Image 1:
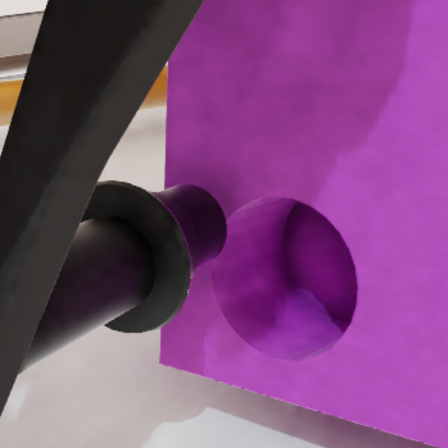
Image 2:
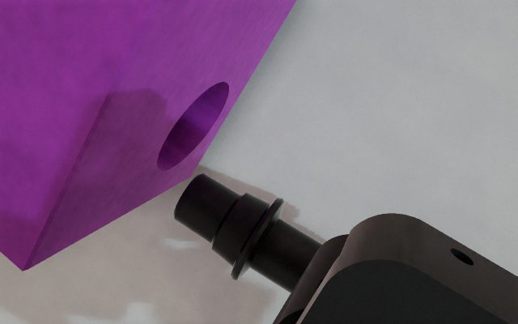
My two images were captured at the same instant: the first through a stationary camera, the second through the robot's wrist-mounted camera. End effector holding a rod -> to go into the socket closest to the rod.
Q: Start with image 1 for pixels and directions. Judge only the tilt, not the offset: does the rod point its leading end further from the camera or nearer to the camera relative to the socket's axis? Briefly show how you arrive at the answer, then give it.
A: Leading end at (192, 223)
30 mm back along its center line: (94, 271)
If it were straight, that would be at (78, 255)
The difference has a component of 8.4 px nearer to the camera
At about 4.75 px/mm, that's 8.4 / 4.75 = 1.8 mm
Its rear end leans asin(1.8 / 30) = 3° that way, so its leading end points further from the camera
=> further
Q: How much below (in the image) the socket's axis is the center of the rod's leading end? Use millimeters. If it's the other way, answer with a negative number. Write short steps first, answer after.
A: Leading end at (192, 223), socket at (280, 279)
Gap along the axis ≈ 11.6 mm
Pushed straight in, it lands at (227, 213)
Its miss has a component of 79.7 px toward the top of the picture
Scale that way ≈ 5.28 px/mm
Offset = 79.7 / 5.28 = 15.1 mm
=> -15.1
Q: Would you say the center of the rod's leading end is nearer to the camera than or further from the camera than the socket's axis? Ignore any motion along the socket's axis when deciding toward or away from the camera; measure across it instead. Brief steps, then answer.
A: Image 1: leading end at (192, 223), socket at (280, 279)
Image 2: leading end at (187, 195), socket at (194, 127)
Let g be the gap along the axis, d the offset away from image 1's camera, and s the offset downward in image 1
s ≈ -15.1 mm
In image 1 it looks 10.7 mm out along the axis: 0.54 g + 0.84 d + 0.07 s = 10.7
In image 2 it looks 10.0 mm out along the axis: 0.96 g + 0.22 d + 0.17 s = 10.0
Solving: g = 11.6 mm, d = 6.5 mm
=> further
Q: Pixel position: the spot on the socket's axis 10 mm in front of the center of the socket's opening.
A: (252, 291)
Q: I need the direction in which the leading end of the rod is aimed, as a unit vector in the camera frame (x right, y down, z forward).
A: [0.47, -0.26, 0.84]
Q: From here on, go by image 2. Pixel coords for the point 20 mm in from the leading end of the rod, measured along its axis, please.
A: (249, 233)
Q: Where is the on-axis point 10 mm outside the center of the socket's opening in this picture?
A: (221, 148)
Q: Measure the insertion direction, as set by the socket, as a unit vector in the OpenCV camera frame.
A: [-0.78, -0.60, 0.16]
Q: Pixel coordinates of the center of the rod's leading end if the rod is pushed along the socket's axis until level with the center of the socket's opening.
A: (155, 169)
